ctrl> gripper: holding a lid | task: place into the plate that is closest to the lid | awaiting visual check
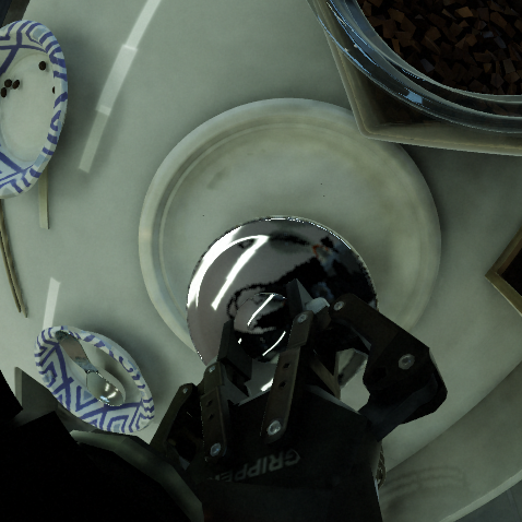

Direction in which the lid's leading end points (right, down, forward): [0.34, -0.15, 0.93]
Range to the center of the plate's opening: 22.7 cm
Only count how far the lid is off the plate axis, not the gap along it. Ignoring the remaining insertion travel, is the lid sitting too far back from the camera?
Yes.
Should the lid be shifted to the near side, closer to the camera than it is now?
Yes
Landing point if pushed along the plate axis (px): (282, 298)
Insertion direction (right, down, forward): [0.21, -0.43, 0.88]
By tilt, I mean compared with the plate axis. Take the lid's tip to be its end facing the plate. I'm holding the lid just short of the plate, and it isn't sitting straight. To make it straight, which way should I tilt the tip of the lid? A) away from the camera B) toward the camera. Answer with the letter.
B
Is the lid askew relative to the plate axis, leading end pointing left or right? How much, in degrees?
Right, 9°
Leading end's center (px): (280, 312)
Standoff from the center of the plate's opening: 20.3 mm
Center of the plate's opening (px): (288, 266)
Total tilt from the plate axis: 18°
